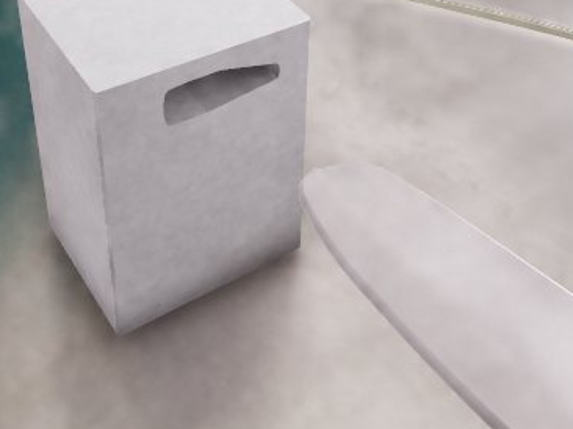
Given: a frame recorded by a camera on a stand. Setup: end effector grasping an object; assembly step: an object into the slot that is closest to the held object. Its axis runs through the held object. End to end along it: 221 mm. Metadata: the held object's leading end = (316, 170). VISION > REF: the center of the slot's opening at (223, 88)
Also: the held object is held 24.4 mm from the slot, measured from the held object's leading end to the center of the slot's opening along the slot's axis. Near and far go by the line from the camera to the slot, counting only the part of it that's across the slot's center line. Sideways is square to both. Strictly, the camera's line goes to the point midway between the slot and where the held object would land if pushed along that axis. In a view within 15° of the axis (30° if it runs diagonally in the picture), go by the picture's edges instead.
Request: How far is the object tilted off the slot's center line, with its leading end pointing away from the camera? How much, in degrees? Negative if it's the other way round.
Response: 9

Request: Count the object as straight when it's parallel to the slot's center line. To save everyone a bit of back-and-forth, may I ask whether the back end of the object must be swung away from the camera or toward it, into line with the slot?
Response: Away

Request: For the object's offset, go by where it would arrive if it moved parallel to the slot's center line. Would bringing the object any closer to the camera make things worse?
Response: Yes

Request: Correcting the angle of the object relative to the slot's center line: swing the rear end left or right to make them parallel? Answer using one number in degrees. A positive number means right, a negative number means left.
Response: -7

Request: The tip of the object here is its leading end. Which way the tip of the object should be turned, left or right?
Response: It should be turned to the right.

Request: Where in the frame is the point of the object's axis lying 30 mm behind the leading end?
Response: (472, 287)

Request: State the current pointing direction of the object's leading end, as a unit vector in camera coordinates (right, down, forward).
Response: [-0.61, -0.28, 0.75]

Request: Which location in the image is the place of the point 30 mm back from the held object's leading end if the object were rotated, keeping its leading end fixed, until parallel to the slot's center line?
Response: (466, 327)

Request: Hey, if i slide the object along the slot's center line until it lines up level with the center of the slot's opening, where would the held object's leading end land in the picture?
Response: (225, 74)
